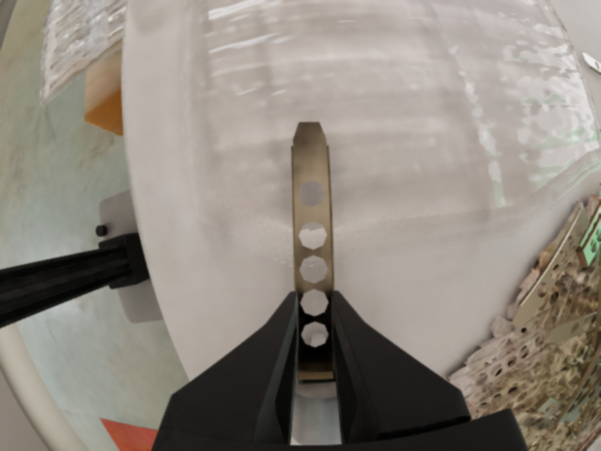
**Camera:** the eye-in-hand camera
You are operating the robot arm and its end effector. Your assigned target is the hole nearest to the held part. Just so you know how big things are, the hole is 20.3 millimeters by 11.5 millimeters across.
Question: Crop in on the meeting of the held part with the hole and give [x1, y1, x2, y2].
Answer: [190, 230, 390, 430]
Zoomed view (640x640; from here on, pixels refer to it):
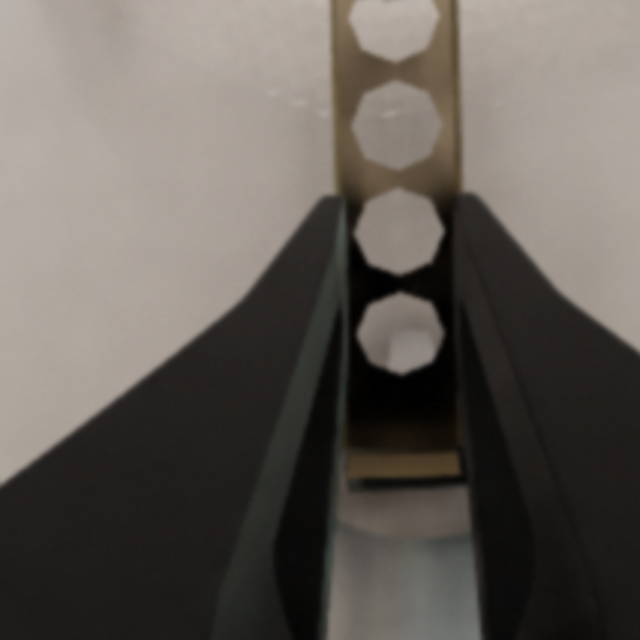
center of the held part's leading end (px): (403, 464)
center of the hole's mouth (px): (423, 464)
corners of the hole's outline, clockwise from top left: (355, 446), (487, 439), (496, 481), (353, 488)
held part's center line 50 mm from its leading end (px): (397, 121)
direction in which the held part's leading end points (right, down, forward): [0.03, 1.00, -0.07]
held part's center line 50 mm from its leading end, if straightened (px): (391, 129)
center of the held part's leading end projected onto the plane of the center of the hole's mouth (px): (403, 481)
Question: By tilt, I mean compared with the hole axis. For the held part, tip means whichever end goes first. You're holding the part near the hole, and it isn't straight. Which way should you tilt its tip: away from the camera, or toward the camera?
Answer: away
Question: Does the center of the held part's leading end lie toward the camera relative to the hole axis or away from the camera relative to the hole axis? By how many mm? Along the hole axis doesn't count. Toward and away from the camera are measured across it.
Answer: toward, 4.3 mm
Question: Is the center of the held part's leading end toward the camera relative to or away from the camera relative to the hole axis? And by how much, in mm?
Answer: toward, 4.3 mm
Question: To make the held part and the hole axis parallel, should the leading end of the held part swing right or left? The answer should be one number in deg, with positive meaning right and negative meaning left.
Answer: 1
